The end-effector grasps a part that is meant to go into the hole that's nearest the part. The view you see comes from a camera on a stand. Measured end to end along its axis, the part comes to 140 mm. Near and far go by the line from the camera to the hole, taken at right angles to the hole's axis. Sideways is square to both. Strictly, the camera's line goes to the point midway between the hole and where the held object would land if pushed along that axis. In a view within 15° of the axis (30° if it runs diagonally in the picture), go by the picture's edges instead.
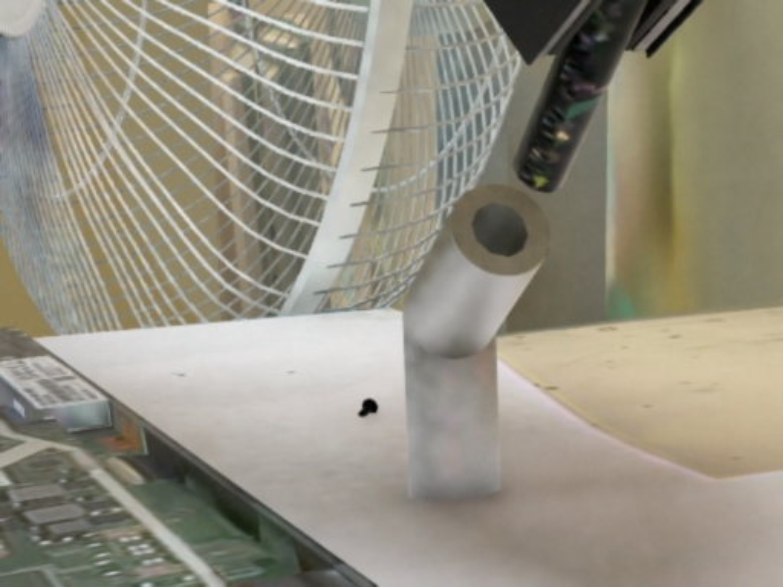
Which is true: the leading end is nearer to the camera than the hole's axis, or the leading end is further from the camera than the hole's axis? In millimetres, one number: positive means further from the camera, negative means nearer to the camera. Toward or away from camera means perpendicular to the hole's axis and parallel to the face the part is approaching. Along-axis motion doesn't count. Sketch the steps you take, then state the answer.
Leading end at (538, 170), hole at (500, 229)
Gap along the axis ≈ 22.9 mm
Pushed straight in, it lands at (503, 228)
Its miss has a component of 2.6 px further from the camera
Scale that way ≈ 4.37 px/mm
Offset = 2.6 / 4.37 = 0.6 mm
Final answer: 0.6

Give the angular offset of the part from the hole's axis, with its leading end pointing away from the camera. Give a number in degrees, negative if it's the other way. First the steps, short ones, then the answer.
If it were straight, the part would be seen about 34° from end-on
It's seen about 39° from end-on
Its tail end leans 39 - 34 = 5° further from the camera, so its leading end points nearer to the camera
Final answer: -5

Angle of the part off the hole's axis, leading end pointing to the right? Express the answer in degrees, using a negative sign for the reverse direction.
5

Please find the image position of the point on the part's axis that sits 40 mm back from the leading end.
(599, 32)

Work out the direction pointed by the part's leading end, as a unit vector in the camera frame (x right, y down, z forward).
[-0.19, 0.52, 0.83]

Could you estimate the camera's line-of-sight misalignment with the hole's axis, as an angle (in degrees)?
32°

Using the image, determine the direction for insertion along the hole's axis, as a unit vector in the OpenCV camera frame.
[-0.23, 0.43, 0.87]

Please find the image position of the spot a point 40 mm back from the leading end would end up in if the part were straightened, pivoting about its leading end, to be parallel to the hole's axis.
(609, 53)

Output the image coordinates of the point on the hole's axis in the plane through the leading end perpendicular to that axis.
(535, 172)
